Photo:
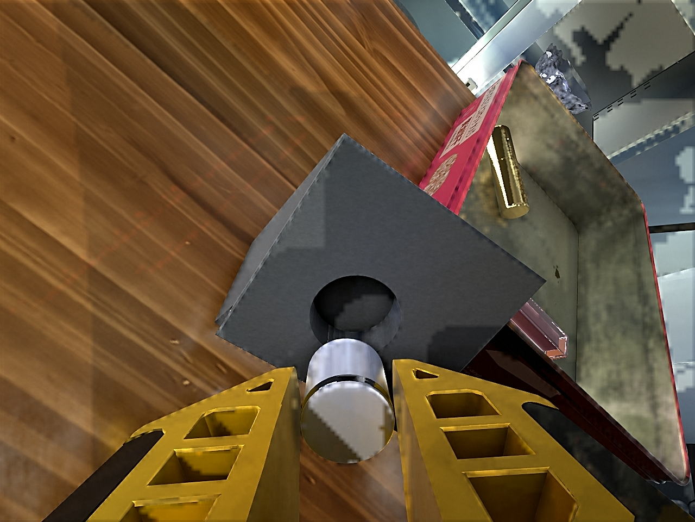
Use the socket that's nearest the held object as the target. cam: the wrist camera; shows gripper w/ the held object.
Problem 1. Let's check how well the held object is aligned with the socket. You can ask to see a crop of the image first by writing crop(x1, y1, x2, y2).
crop(230, 210, 500, 480)
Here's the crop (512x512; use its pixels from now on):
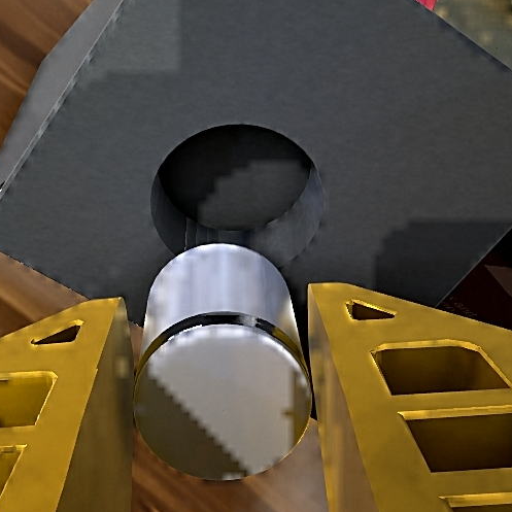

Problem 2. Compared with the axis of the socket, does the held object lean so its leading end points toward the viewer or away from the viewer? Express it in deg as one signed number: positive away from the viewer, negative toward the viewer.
+5

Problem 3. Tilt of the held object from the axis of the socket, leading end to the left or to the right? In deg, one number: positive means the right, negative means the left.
-1

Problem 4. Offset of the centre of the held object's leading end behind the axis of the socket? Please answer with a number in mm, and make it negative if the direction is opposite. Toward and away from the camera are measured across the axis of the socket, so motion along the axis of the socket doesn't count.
+15.8

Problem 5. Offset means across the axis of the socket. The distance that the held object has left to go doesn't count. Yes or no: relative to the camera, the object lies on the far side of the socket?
Yes
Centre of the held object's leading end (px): (219, 305)
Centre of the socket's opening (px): (237, 204)
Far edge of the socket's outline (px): (239, 277)
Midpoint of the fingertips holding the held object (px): (218, 312)
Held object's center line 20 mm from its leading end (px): (222, 397)
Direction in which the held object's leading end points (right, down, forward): [-0.03, -0.26, 0.96]
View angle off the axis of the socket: 30 deg
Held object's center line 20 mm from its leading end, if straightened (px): (220, 409)
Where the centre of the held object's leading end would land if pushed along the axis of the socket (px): (219, 294)
